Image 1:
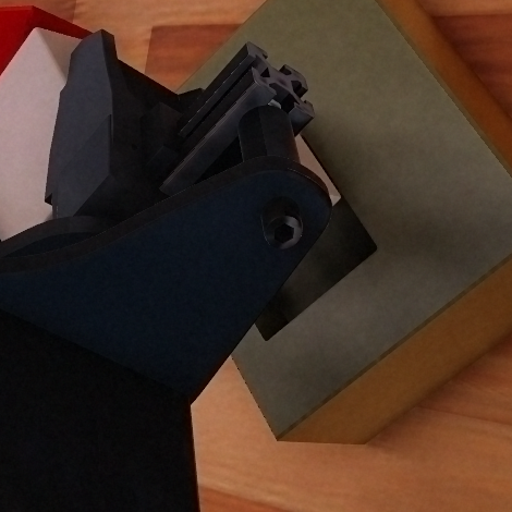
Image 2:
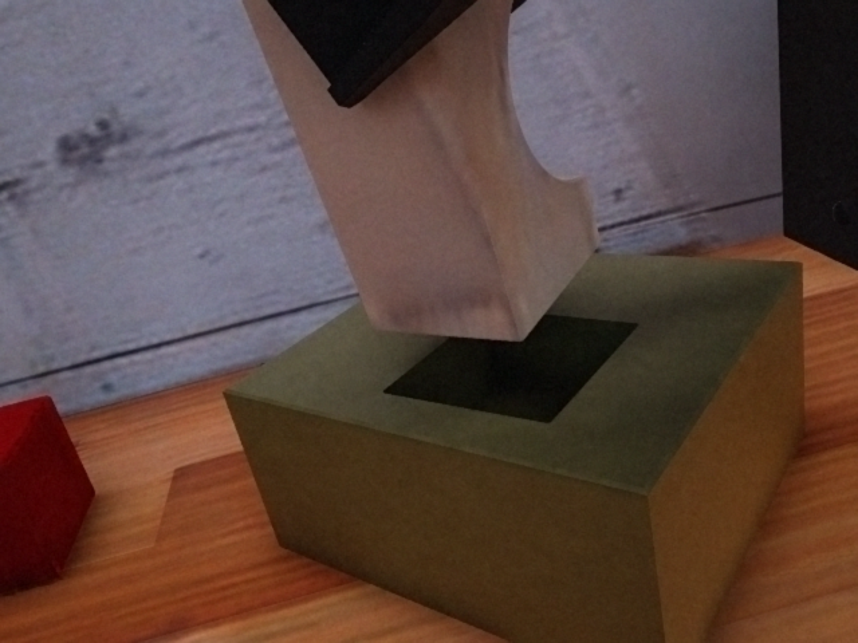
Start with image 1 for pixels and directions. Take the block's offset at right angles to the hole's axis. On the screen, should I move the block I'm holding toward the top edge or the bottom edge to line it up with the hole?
bottom

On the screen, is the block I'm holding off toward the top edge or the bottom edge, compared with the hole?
top

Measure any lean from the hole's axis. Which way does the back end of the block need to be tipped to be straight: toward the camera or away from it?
The back end needs to be tipped toward the camera.

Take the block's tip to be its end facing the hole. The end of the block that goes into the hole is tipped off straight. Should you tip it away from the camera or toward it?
away

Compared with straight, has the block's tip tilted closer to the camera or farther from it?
Closer to the camera.

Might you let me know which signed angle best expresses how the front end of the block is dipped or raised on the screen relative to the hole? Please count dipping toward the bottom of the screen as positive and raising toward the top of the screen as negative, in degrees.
-6°

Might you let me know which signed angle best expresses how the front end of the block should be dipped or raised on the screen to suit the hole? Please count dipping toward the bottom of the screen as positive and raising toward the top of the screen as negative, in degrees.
+6°

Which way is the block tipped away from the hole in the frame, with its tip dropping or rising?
rising
